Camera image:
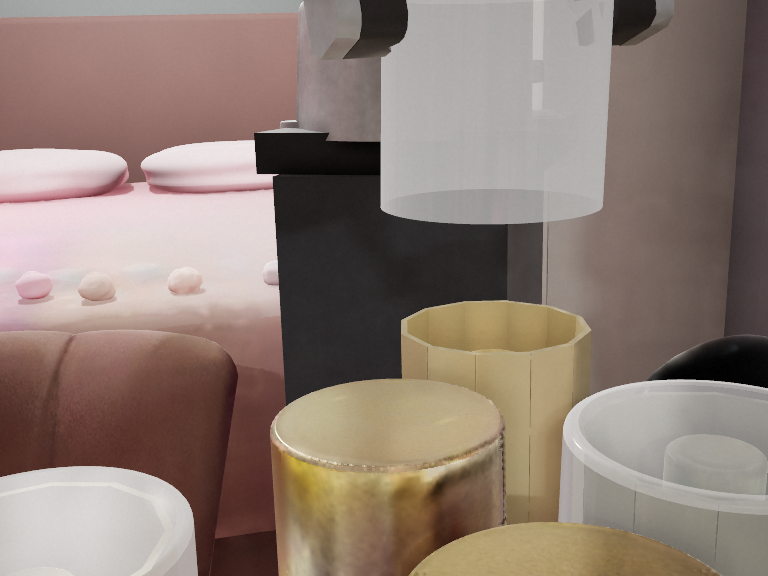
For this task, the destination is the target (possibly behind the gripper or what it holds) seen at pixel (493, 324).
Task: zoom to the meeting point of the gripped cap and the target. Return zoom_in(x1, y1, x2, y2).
zoom_in(230, 0, 700, 470)
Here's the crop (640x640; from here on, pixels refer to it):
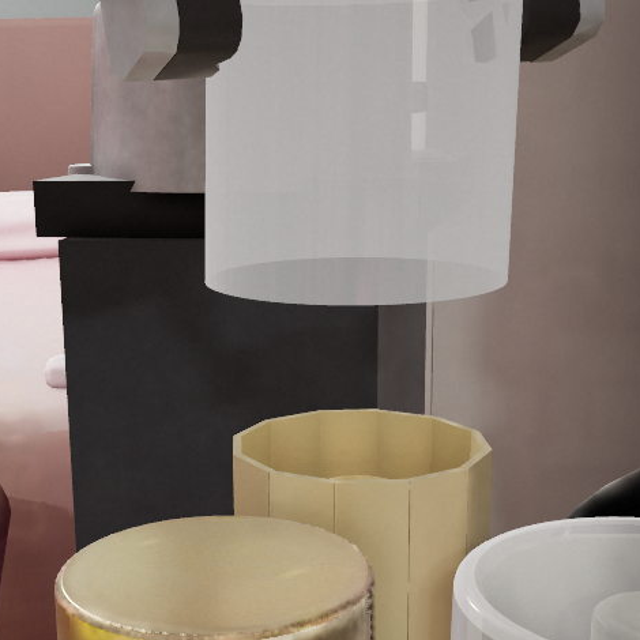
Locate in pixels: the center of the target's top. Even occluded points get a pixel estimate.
(358, 442)
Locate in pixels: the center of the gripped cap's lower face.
(354, 279)
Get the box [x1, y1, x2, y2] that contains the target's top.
[231, 409, 491, 482]
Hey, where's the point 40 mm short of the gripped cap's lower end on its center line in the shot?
(358, 24)
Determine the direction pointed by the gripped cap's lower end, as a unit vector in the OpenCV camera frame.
[0.02, 0.97, 0.25]
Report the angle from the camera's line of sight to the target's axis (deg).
73°
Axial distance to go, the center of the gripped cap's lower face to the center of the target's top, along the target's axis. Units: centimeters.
2.68 cm
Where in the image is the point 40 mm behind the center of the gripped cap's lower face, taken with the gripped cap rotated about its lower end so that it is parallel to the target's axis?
(354, 24)
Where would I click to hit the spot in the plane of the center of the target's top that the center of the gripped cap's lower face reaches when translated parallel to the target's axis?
(353, 436)
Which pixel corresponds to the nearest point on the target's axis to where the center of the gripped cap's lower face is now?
(359, 282)
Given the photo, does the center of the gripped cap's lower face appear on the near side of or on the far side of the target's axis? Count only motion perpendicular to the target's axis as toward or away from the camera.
Far side
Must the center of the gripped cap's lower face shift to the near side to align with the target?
Yes
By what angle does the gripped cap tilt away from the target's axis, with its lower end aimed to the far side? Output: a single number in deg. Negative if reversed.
0
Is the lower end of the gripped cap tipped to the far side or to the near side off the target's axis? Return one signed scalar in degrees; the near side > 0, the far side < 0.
0
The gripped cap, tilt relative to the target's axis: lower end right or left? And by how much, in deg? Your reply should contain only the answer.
Left, 1°
